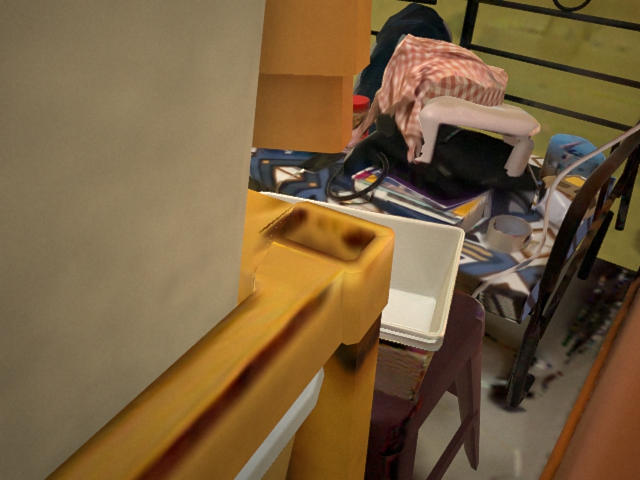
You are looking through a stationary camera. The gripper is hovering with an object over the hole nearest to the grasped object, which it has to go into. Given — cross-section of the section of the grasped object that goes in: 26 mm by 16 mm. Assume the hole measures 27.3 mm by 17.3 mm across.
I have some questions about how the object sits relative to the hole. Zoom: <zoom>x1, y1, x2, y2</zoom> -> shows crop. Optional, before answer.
<zoom>140, 0, 500, 360</zoom>
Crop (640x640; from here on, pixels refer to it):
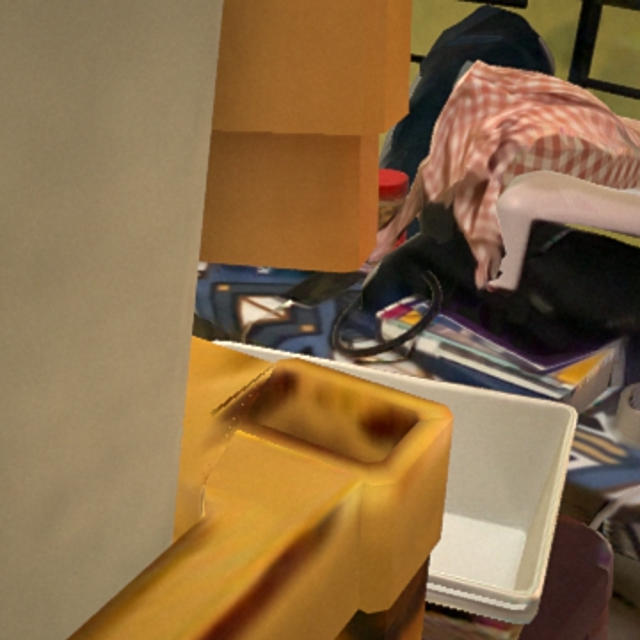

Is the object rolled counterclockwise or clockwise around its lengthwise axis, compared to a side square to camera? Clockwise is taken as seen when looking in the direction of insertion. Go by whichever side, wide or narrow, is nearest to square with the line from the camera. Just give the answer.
Clockwise

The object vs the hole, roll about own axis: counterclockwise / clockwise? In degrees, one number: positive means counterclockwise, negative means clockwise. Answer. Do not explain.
+16.7

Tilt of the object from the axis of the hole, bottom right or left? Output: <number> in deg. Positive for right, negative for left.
+0.5

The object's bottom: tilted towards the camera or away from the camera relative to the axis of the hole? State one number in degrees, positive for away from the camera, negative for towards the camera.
-7.1

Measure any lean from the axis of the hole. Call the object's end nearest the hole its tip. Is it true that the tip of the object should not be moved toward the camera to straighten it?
Yes

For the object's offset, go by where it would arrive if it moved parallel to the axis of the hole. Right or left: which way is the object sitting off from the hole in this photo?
left

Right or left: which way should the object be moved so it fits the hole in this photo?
right

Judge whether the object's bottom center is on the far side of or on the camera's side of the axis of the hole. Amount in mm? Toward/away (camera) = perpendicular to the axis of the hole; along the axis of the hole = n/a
Far side, 4 mm

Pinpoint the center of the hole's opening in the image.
(331, 415)

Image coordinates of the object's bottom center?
(286, 251)

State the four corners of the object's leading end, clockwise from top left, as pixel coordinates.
(188, 261), (226, 232), (379, 242), (356, 273)

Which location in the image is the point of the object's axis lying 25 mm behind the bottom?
(281, 79)

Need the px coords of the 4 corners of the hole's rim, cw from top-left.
(237, 415), (293, 370), (426, 415), (377, 468)

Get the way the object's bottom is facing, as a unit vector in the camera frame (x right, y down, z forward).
[0.01, 0.88, 0.47]

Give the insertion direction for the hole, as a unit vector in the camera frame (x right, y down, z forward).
[0.00, 0.82, 0.58]

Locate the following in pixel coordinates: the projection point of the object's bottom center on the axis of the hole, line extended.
(332, 262)

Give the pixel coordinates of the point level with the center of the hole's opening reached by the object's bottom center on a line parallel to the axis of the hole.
(290, 403)

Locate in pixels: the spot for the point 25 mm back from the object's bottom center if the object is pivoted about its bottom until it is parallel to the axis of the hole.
(282, 83)
